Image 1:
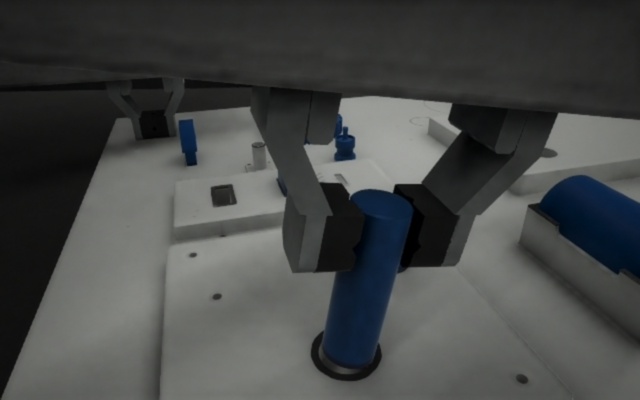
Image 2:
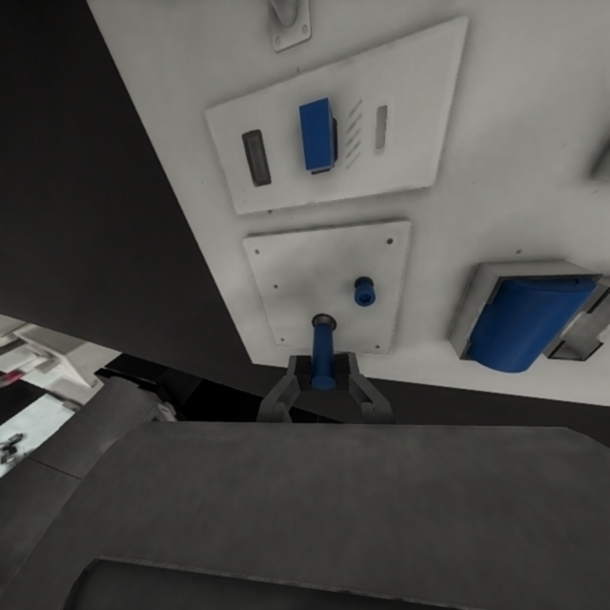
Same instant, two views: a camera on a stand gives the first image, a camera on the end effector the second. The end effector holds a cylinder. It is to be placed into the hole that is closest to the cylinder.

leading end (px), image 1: (347, 349)
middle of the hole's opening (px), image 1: (346, 351)
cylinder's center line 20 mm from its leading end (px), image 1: (359, 296)
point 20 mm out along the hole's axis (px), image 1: (347, 301)
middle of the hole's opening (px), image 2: (324, 323)
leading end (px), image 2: (323, 329)
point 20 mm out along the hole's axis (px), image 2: (320, 340)
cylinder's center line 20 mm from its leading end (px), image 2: (323, 347)
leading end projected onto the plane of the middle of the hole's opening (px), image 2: (323, 326)
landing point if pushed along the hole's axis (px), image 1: (347, 359)

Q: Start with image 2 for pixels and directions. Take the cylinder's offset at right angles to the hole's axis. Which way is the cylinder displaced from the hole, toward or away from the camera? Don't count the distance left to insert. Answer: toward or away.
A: away

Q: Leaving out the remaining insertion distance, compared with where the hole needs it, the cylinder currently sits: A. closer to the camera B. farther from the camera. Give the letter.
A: B

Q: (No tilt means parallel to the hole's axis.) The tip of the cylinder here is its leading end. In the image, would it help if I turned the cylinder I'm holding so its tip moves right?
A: Yes

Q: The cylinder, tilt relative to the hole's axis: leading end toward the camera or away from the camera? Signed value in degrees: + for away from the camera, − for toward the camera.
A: +2.4
